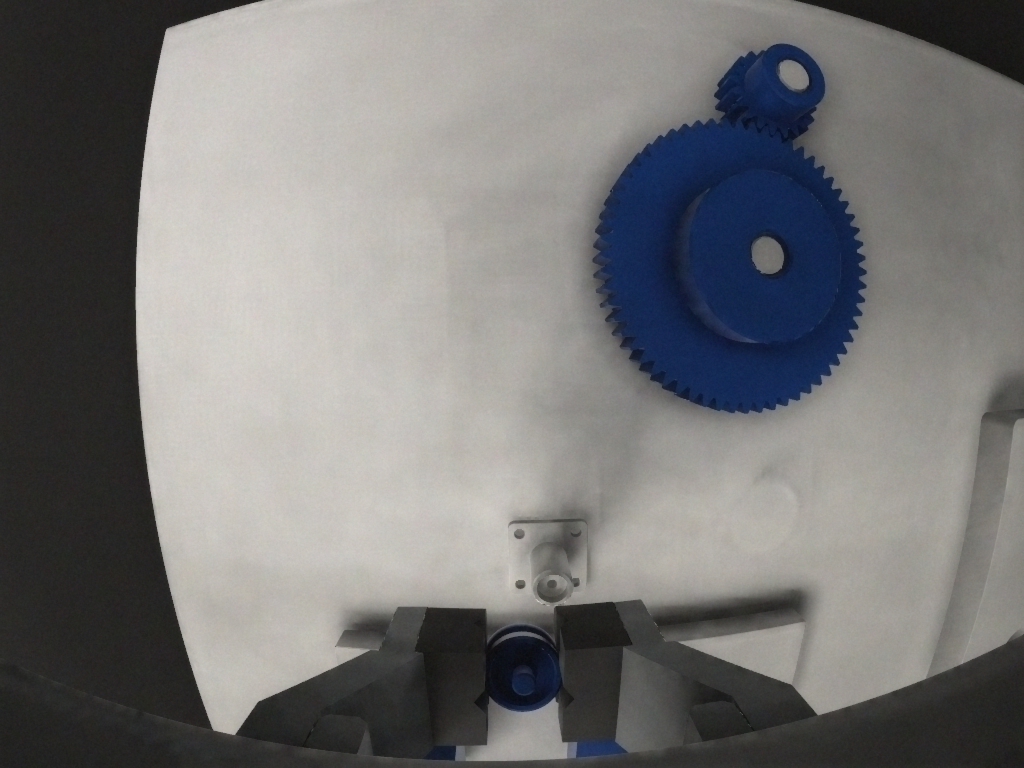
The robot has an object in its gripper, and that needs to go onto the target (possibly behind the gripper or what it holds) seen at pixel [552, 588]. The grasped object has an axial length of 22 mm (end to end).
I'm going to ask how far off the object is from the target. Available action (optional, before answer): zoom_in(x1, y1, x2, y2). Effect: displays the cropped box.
zoom_in(400, 448, 720, 768)
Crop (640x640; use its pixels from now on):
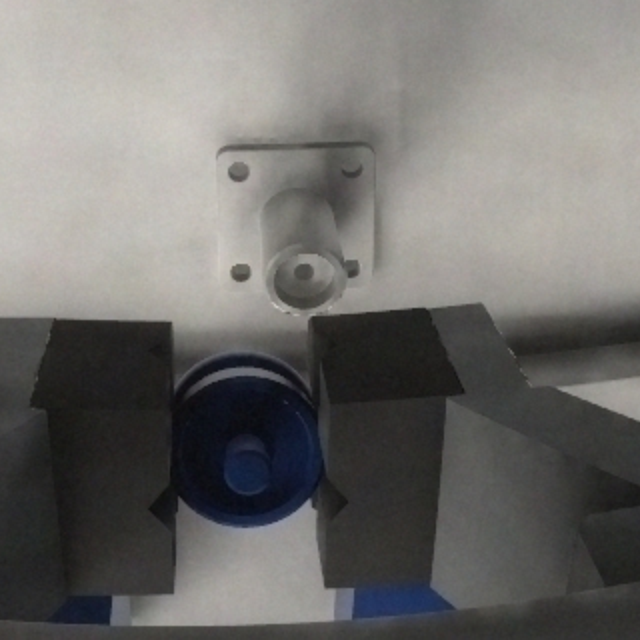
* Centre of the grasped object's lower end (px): [241, 421]
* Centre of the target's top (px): [305, 281]
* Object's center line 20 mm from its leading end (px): [247, 468]
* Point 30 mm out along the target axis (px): [333, 463]
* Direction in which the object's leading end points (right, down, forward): [-0.01, 0.33, 0.94]
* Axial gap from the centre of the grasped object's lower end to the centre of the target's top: 1.23 cm
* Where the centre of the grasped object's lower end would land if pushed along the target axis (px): [239, 353]
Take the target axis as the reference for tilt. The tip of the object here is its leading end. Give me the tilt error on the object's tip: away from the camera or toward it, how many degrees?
Away from the camera, 24°
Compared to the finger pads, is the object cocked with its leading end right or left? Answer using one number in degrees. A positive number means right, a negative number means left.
0
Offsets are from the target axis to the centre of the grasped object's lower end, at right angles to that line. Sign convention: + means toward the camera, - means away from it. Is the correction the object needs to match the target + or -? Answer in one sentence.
The correction is +.
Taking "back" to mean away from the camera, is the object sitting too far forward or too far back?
too far back
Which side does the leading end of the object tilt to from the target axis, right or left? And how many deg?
Left, 3°
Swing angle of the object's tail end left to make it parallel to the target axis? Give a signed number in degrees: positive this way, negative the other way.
3
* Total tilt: 25°
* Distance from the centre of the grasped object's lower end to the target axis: 1.05 cm
